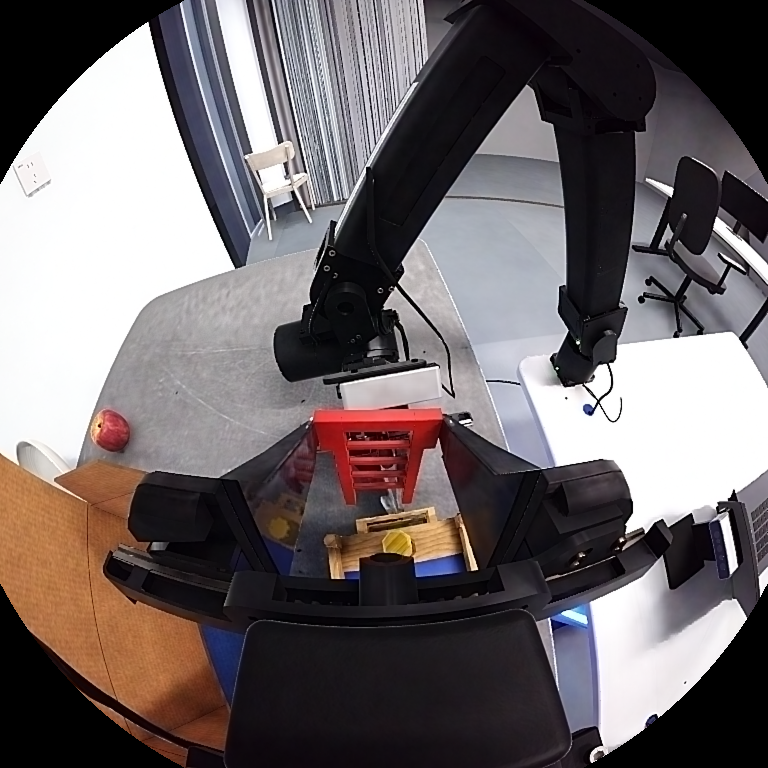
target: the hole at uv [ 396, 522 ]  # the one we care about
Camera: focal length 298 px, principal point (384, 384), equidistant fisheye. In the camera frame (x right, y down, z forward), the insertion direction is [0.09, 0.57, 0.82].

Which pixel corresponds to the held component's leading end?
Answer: (378, 502)
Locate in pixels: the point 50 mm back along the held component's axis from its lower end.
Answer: (378, 470)
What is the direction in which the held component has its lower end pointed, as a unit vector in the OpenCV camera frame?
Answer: [-0.01, 0.71, 0.71]
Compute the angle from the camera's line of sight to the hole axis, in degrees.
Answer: 9°
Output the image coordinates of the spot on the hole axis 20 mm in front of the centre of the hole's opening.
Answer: (394, 518)
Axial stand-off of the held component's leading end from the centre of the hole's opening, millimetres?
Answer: Unclear when looking along the axis: about 9 to 34 mm. A side view would help.
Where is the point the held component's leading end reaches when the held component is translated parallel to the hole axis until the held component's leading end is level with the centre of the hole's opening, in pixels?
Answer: (381, 507)
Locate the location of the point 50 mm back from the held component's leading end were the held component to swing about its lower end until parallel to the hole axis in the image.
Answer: (369, 484)
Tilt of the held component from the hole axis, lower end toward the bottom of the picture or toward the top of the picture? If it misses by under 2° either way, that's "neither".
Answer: Down
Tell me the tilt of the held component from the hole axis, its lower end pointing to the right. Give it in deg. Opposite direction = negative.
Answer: -6
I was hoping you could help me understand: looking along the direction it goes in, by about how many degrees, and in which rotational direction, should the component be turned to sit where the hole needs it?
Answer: 6° counterclockwise
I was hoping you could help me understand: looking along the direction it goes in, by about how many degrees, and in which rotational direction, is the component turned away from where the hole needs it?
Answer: 6° clockwise
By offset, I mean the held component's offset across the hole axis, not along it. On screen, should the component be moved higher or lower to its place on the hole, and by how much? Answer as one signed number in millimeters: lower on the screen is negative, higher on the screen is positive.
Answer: -12.0 mm
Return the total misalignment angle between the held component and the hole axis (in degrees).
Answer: 12°
